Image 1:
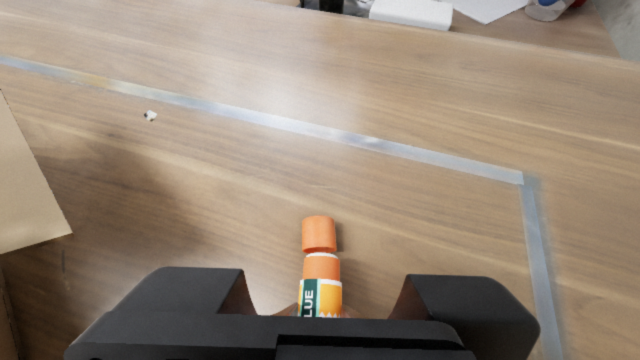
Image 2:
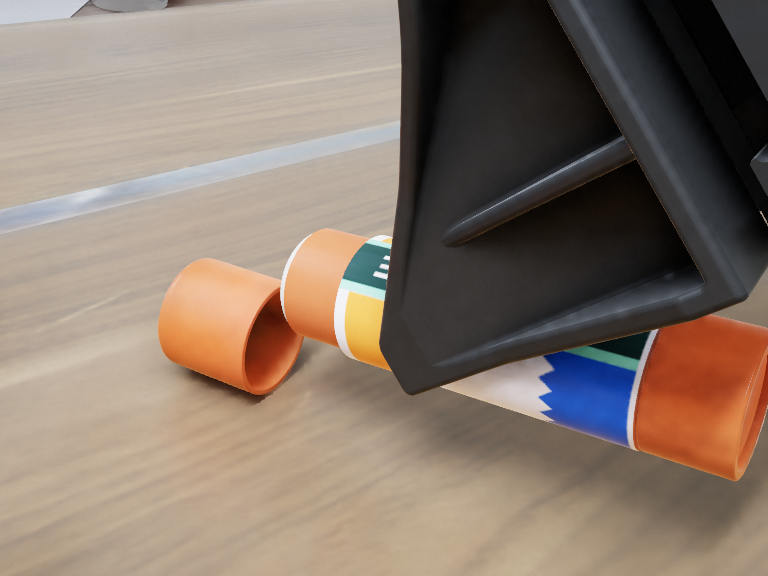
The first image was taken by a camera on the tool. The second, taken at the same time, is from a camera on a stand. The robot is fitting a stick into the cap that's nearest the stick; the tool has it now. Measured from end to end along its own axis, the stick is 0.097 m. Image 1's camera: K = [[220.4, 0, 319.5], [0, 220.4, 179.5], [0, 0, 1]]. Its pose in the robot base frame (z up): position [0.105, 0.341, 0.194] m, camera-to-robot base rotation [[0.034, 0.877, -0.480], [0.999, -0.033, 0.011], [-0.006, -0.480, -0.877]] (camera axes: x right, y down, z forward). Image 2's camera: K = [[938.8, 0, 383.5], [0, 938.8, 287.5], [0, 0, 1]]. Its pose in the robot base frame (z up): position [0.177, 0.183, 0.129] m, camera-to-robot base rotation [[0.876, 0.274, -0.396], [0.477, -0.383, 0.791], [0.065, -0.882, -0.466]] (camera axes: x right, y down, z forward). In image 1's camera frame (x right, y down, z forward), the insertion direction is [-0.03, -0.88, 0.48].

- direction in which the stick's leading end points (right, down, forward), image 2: [-0.84, -0.23, 0.50]
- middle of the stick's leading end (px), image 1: [321, 256]
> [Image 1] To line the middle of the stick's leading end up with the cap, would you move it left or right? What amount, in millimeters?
left, 2 mm
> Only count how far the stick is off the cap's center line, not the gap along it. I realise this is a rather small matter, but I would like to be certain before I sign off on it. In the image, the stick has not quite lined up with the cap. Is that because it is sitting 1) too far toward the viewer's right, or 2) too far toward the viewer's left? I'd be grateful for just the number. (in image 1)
1
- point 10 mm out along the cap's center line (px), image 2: [312, 352]
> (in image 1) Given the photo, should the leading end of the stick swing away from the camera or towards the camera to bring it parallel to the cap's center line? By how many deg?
towards, 5 degrees
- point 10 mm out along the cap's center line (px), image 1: [319, 263]
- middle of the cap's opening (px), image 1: [319, 250]
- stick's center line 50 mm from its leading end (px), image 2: [510, 336]
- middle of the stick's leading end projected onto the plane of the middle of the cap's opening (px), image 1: [321, 245]
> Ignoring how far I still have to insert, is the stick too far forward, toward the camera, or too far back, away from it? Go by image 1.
It's too far forward.
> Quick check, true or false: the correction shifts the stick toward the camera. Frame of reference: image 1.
False
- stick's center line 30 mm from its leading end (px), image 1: [319, 305]
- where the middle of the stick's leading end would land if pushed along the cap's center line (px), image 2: [281, 271]
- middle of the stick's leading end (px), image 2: [309, 280]
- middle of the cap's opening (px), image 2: [276, 339]
